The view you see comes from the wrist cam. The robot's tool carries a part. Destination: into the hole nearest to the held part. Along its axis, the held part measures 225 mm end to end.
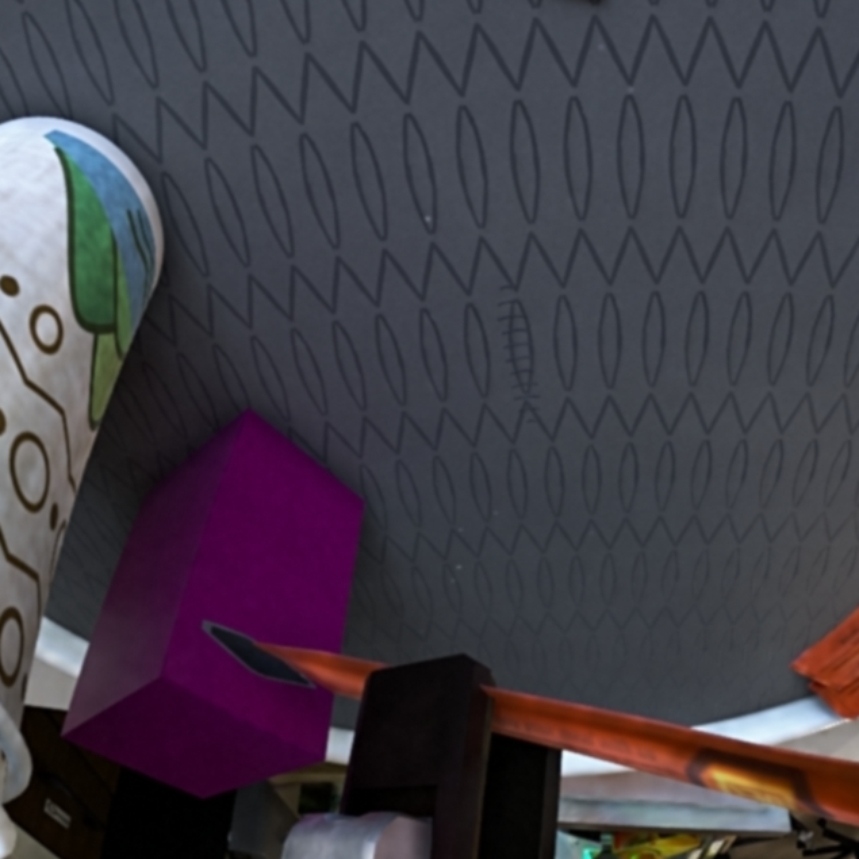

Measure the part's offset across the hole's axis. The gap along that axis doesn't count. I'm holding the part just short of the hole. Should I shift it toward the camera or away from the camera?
I should shift it toward the camera.

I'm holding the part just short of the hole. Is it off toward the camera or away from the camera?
It's off away from the camera.

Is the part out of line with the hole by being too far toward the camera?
No

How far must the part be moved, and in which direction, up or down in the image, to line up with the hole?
4.6 mm up

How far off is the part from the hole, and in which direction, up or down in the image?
4.6 mm down

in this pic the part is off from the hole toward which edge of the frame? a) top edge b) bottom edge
b

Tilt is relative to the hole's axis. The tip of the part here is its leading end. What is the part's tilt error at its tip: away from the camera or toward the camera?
The tip is off by 14.1° away from the camera.

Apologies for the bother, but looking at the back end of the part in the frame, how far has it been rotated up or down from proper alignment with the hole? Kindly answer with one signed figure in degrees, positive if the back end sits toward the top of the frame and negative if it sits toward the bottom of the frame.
-21.7°

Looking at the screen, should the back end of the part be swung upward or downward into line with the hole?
upward
